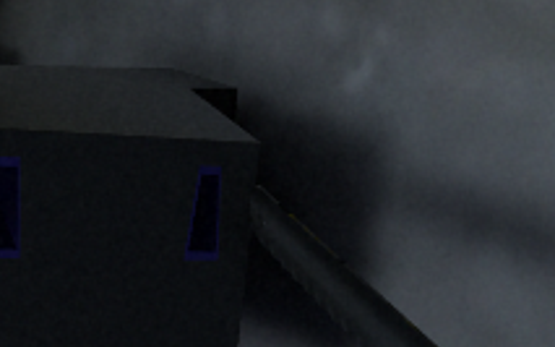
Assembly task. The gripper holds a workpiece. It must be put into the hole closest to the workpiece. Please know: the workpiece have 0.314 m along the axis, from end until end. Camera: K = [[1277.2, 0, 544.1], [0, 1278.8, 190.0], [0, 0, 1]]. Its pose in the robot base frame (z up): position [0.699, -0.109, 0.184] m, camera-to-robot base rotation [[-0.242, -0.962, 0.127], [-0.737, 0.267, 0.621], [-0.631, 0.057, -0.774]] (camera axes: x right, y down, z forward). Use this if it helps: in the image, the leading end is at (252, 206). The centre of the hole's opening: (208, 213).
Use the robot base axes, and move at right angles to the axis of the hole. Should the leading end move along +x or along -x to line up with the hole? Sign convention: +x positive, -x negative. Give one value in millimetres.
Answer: -0.8

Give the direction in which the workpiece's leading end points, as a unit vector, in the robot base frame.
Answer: [0.46, 0.80, -0.38]

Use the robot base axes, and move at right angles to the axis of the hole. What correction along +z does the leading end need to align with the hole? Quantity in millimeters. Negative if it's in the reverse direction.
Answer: 6.4

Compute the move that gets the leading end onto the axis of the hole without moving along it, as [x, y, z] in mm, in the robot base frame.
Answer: [-0.8, 3.5, 6.4]

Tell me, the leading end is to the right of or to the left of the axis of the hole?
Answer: Right

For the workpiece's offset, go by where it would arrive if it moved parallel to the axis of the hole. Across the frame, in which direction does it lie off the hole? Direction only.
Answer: right

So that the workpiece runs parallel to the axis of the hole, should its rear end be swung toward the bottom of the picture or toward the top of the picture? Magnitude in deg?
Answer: Up, 1°

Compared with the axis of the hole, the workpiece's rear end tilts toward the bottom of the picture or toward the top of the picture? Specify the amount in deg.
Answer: Down, 1°

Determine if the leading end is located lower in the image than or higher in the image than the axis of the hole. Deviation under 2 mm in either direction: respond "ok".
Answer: ok
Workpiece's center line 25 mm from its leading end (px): (293, 246)
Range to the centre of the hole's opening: 24.0 cm
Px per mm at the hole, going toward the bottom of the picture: 5.3
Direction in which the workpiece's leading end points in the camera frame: [-0.46, -0.25, 0.85]
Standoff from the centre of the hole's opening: 3.3 mm
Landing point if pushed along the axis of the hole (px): (247, 201)
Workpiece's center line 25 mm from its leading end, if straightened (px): (293, 244)
